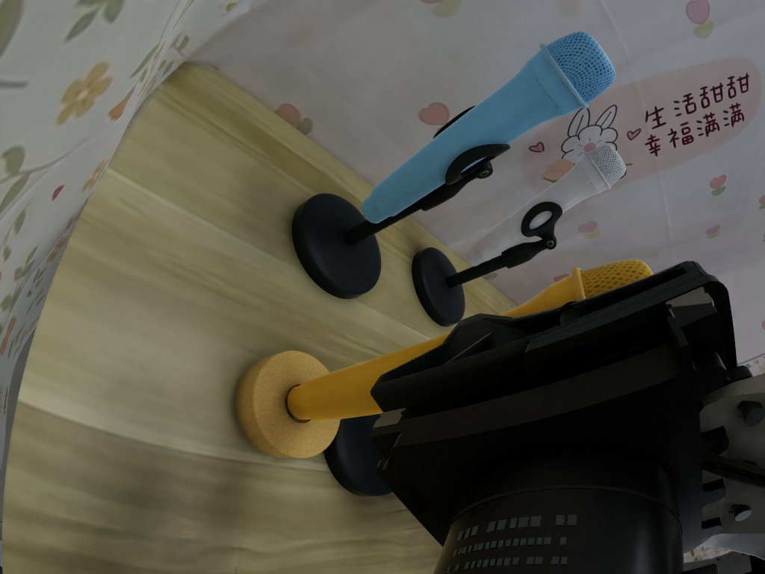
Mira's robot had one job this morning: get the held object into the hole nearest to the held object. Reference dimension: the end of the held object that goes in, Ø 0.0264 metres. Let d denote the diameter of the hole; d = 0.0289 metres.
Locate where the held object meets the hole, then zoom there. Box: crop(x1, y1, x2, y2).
crop(270, 320, 400, 450)
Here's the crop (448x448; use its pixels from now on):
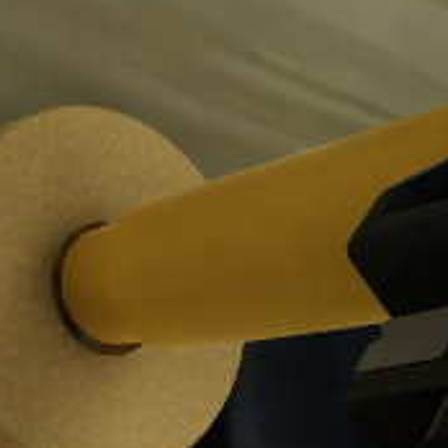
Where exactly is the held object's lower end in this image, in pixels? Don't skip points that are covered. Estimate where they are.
[107, 286]
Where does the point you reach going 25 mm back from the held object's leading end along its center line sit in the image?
[184, 270]
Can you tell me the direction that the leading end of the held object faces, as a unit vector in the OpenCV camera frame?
[-0.75, 0.34, 0.57]
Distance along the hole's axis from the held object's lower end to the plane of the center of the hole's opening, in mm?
1.9 mm
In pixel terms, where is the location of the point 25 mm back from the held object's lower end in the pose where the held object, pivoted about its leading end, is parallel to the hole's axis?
[183, 272]
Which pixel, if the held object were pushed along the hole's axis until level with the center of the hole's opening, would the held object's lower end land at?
[101, 287]
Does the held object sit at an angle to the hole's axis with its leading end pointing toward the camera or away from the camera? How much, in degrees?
toward, 0.4 deg
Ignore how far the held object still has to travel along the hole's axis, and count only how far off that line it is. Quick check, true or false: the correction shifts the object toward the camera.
False
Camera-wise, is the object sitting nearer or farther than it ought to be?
nearer
